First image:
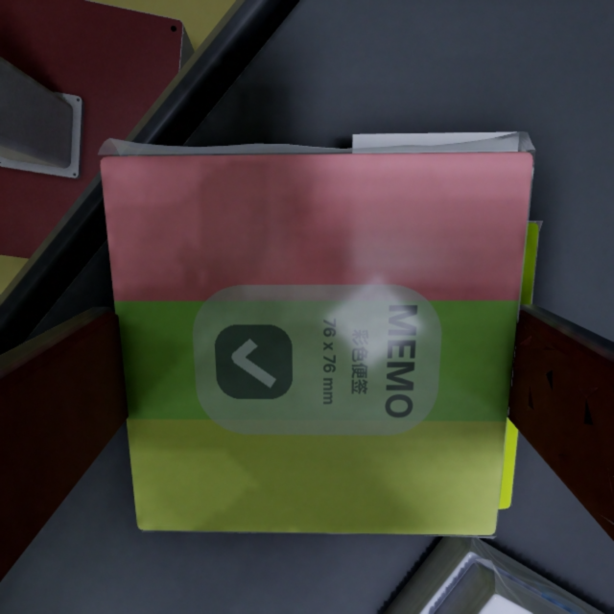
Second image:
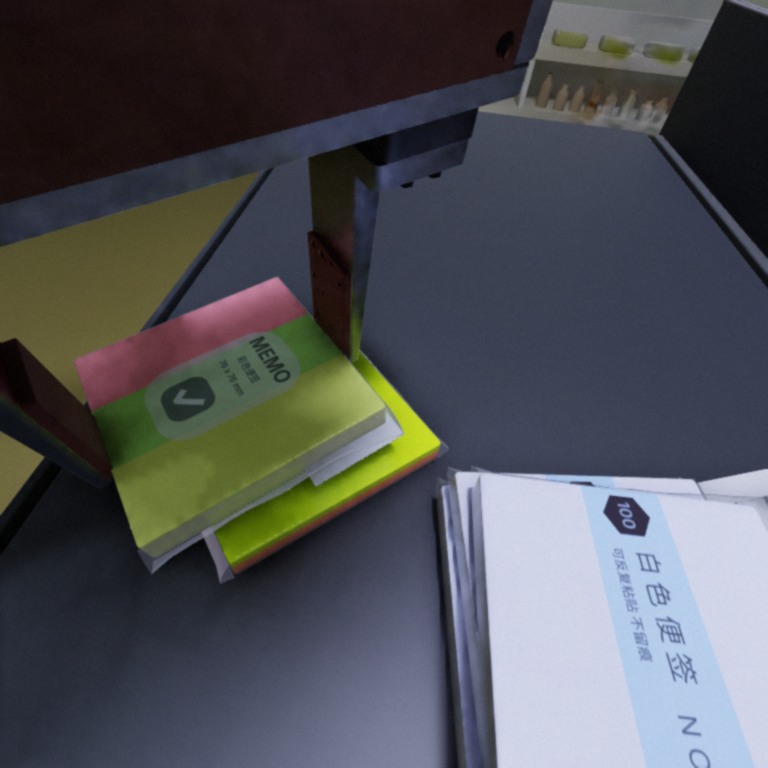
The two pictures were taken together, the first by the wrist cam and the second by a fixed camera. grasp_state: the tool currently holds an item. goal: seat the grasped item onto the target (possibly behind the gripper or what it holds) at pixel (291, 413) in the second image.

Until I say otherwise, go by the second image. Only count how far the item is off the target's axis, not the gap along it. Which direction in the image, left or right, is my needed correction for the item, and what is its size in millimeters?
Right, 18.3 mm

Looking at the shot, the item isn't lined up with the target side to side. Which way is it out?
Left

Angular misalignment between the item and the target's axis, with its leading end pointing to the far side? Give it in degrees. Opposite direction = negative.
3

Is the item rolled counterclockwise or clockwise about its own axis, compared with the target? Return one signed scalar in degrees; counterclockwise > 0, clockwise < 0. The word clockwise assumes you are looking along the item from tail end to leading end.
0
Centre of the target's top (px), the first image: (378, 380)
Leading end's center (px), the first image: (317, 350)
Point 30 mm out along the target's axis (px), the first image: (427, 445)
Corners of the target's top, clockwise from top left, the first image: (208, 219), (544, 219), (514, 510), (223, 531)
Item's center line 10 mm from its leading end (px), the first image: (317, 365)
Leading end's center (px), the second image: (234, 400)
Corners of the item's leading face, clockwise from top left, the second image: (84, 369), (280, 286), (404, 435), (160, 584)
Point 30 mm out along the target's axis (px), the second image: (284, 352)
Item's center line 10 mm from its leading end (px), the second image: (226, 382)
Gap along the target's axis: 6.5 mm
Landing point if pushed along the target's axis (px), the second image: (237, 411)
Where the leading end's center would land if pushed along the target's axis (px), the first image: (314, 342)
